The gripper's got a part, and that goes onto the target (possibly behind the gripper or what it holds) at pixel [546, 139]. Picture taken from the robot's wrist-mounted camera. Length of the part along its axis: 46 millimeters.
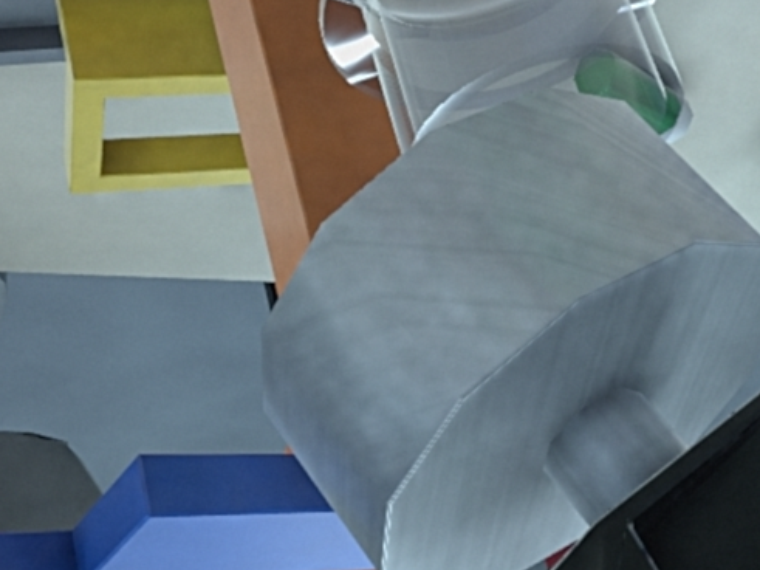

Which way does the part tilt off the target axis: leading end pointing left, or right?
Left
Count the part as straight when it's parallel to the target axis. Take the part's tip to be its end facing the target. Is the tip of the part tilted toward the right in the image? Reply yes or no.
no
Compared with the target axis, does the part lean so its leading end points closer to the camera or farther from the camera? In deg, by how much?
4° farther
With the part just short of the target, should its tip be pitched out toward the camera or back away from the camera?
Out toward the camera
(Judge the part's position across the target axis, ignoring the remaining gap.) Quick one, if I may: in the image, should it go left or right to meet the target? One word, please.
right
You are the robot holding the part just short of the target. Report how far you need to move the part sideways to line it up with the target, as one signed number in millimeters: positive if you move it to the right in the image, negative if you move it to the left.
+10.5 mm
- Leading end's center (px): [462, 278]
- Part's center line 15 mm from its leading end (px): [569, 404]
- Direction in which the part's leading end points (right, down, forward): [-0.58, -0.69, 0.44]
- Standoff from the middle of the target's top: 10.4 mm
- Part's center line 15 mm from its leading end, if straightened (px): [510, 439]
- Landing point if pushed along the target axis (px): [431, 175]
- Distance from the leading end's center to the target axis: 10.5 mm
